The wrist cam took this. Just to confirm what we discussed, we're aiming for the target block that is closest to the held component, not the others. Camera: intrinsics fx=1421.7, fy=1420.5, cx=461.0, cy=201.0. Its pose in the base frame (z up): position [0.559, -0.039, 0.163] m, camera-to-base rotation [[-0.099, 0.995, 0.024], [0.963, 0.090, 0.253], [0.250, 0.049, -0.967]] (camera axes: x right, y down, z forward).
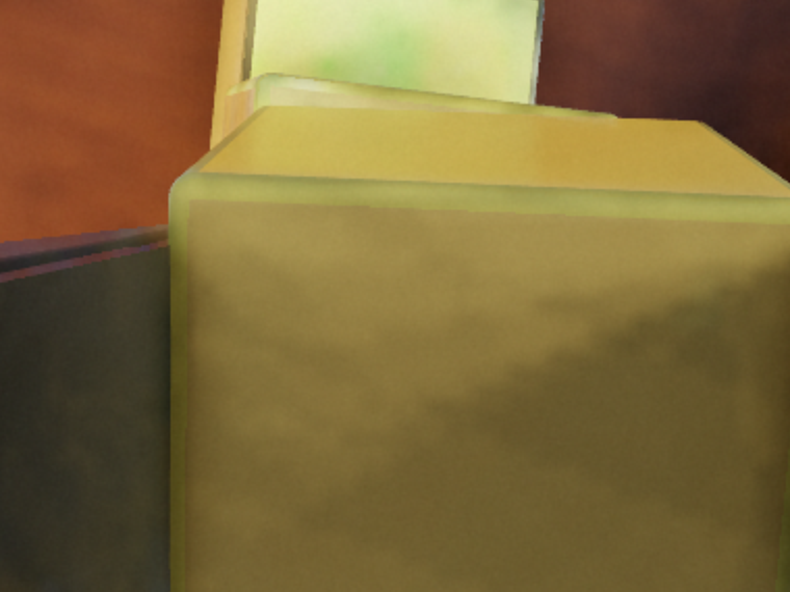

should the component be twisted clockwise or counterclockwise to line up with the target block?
clockwise

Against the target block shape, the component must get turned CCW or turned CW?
CW

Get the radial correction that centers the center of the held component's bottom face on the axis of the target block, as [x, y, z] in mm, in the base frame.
[-0.4, 0.2, 0.0]

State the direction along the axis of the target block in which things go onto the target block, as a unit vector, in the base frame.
[0.00, 0.00, -1.00]

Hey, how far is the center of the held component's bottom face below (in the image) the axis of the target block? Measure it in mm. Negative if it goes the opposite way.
0.4

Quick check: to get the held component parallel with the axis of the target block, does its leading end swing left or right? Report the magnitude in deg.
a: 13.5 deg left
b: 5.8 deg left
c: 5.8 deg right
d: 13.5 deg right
a

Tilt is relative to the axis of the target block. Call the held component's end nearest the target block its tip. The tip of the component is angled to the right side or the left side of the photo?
It is angled to the right side.

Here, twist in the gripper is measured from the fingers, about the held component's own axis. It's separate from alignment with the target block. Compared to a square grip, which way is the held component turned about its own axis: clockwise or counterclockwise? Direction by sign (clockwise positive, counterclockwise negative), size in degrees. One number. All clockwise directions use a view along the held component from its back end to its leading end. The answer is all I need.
2.3

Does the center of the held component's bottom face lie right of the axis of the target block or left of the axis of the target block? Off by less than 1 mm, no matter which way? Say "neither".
neither

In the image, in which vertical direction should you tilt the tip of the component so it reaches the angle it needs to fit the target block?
Down

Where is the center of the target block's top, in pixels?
[429, 295]

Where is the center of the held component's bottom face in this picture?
[475, 326]

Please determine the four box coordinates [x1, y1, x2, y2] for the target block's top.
[217, 68, 630, 505]

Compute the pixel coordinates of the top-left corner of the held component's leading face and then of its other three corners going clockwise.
[252, 98], [717, 120], [682, 541], [242, 523]

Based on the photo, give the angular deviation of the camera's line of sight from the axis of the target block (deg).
14.7 deg

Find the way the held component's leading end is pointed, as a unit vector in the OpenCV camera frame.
[-0.01, -0.18, 0.98]

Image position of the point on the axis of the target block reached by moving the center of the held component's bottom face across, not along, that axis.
[479, 320]

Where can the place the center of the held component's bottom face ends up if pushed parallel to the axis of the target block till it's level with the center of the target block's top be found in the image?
[426, 301]

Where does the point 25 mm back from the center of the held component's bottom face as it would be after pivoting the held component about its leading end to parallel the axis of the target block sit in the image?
[607, 394]
